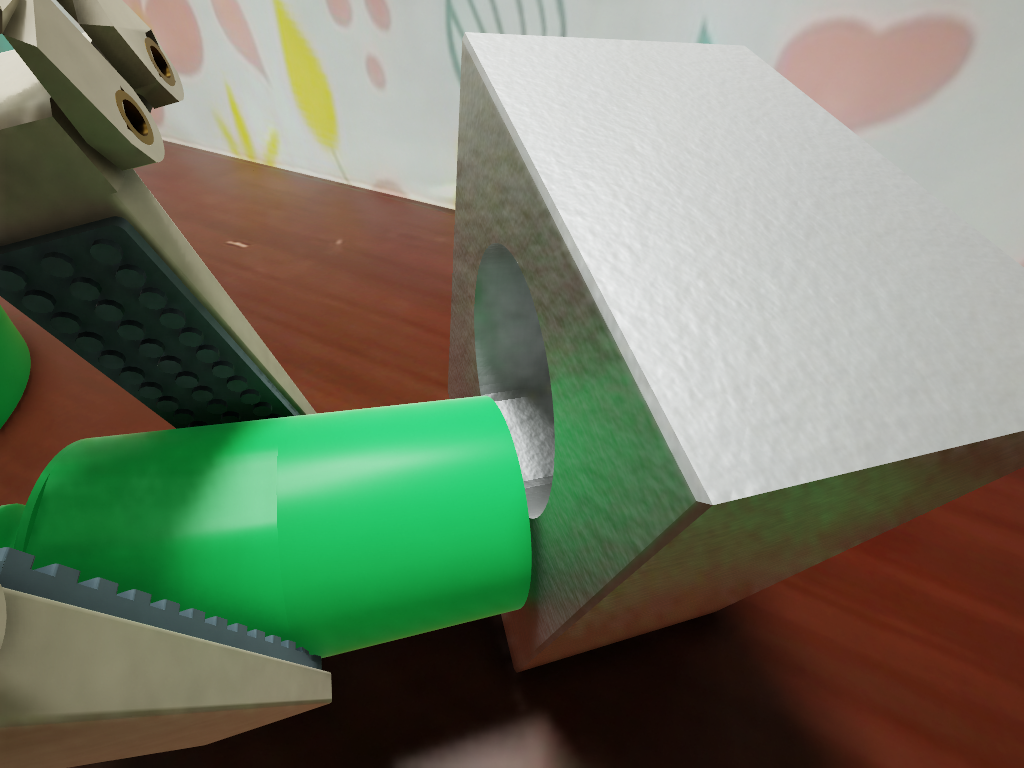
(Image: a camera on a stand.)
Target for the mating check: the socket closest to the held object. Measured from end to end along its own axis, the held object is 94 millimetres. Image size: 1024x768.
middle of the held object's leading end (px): (495, 498)
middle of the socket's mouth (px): (505, 382)
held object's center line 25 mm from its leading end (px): (367, 520)
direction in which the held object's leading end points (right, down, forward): [0.95, -0.10, 0.30]
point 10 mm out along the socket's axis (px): (448, 390)
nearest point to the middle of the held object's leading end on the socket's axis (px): (495, 383)
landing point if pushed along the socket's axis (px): (504, 496)
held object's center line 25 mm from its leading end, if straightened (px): (368, 524)

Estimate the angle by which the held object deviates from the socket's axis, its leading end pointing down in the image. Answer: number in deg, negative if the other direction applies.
2

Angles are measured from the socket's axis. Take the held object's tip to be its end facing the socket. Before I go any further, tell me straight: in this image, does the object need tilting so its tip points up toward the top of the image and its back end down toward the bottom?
Yes

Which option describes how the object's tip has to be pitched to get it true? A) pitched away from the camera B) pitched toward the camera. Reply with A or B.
B

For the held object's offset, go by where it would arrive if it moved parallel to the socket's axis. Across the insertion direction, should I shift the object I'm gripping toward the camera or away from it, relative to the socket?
I should shift it toward the camera.

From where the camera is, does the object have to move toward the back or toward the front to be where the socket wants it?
front

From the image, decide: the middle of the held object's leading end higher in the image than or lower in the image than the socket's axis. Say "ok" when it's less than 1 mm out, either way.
lower
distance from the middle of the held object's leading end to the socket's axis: 27.2 mm
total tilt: 3°
